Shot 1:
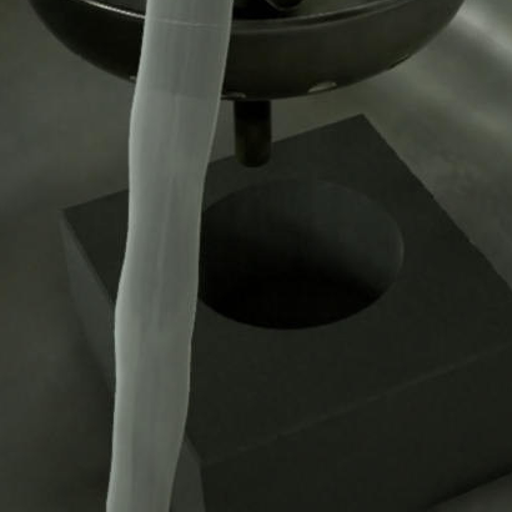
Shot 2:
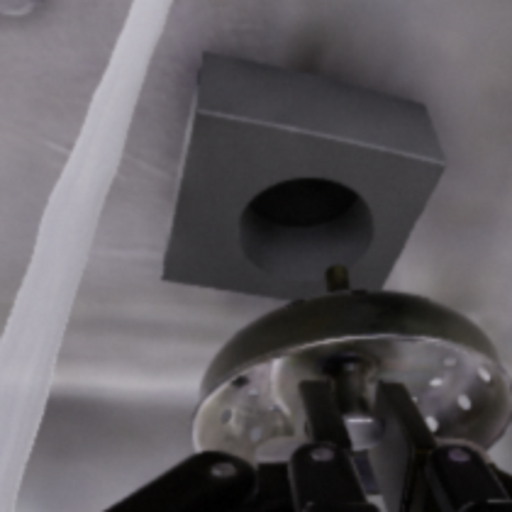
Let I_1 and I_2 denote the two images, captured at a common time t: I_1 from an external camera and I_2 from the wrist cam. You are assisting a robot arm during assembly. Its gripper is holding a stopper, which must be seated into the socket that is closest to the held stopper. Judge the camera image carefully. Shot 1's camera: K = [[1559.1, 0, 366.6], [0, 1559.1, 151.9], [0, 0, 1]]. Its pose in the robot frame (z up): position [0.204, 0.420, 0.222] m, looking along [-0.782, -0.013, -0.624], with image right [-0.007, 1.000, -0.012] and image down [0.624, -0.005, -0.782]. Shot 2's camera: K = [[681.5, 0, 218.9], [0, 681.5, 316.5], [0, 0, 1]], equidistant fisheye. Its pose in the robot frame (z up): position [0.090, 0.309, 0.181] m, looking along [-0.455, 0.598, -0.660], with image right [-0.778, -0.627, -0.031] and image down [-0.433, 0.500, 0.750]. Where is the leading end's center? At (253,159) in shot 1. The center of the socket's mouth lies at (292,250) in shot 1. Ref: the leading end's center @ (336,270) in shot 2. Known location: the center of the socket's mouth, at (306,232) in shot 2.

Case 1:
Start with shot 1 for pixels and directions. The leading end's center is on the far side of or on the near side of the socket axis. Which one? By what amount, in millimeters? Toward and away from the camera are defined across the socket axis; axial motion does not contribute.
far side, 4.8 mm
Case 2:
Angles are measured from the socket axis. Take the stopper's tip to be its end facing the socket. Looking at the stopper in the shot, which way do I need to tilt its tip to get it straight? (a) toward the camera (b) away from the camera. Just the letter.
b
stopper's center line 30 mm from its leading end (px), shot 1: (250,17)
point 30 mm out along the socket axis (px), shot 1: (284,122)
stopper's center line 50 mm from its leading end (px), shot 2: (354,427)
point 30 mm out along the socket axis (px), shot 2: (312,306)
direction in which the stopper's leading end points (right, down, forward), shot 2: [0.01, -0.79, 0.61]
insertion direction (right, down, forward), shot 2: [0.03, -0.75, 0.66]
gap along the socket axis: 18.2 mm
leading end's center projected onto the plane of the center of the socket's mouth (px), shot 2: (330,227)
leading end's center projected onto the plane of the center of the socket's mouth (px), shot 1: (259,235)
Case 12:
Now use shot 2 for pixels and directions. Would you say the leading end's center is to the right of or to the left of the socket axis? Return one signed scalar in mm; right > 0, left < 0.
7.6
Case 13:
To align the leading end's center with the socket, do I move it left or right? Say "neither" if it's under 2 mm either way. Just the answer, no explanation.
left
